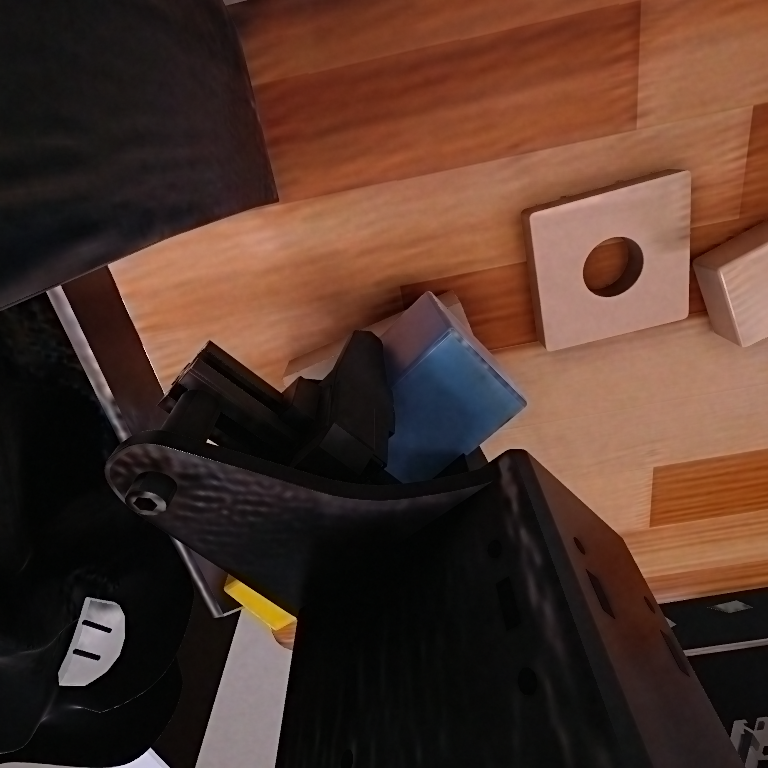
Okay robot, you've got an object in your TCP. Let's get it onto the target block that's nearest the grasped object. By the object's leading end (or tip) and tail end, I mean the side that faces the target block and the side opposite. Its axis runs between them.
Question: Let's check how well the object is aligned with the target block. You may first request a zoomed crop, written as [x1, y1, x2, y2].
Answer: [150, 150, 570, 570]
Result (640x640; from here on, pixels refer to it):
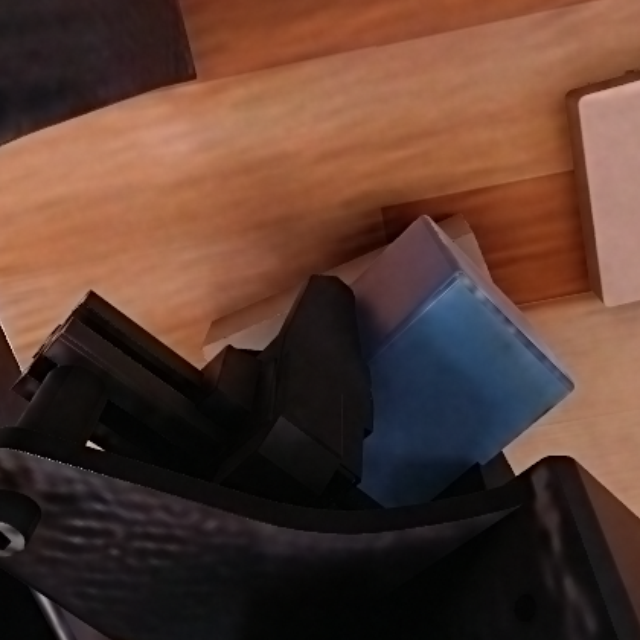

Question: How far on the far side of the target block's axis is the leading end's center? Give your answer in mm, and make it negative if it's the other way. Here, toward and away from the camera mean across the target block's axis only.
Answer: 0
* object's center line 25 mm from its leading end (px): (375, 446)
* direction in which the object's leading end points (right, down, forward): [-0.10, -0.45, 0.89]
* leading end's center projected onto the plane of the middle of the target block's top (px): (358, 349)

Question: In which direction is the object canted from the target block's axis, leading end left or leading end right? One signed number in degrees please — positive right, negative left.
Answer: -4

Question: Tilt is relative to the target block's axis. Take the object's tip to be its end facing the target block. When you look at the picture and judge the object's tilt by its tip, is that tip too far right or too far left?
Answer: The tip is too far left.
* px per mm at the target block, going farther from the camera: 4.4
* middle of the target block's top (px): (361, 351)

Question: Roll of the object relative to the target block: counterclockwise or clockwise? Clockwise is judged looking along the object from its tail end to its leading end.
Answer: counterclockwise

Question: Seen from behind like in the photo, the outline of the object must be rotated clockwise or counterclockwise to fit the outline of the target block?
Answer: clockwise
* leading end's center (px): (359, 372)
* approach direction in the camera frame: [-0.02, -0.44, 0.90]
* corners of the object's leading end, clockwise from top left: (199, 429), (423, 210), (525, 314), (307, 506)
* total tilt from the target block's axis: 5°
